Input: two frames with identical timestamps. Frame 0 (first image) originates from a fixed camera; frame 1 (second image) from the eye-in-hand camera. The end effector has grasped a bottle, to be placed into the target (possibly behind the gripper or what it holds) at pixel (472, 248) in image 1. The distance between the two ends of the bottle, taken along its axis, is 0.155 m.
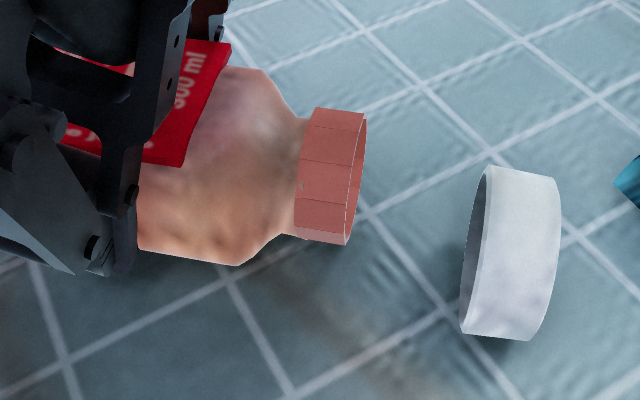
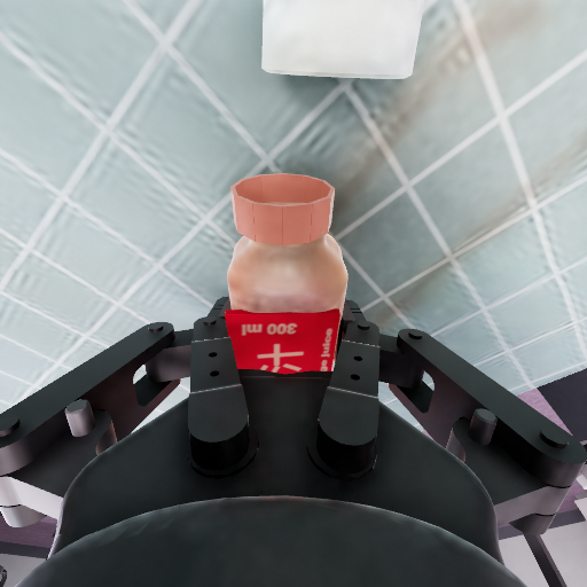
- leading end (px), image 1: (356, 179)
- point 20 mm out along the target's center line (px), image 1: (392, 235)
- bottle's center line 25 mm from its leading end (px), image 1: (267, 165)
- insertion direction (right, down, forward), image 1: [0.98, 0.15, -0.16]
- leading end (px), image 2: (282, 187)
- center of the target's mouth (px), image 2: (335, 74)
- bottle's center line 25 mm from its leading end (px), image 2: (282, 250)
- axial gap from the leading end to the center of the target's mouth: 32.0 mm
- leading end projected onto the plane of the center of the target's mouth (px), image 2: (283, 72)
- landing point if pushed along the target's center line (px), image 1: (477, 196)

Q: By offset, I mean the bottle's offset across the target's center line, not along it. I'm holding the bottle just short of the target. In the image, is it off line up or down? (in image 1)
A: up

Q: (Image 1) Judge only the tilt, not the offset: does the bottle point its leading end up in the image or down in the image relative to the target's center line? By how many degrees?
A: 0 deg

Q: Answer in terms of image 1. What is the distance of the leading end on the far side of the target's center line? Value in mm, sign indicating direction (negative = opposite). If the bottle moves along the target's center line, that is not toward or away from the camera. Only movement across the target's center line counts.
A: +7.4

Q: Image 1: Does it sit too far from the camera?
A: Yes.

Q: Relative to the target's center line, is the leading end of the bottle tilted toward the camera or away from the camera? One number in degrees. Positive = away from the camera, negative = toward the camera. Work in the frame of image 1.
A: +1

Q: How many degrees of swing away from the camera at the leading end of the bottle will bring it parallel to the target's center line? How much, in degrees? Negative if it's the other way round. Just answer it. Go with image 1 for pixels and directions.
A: -1
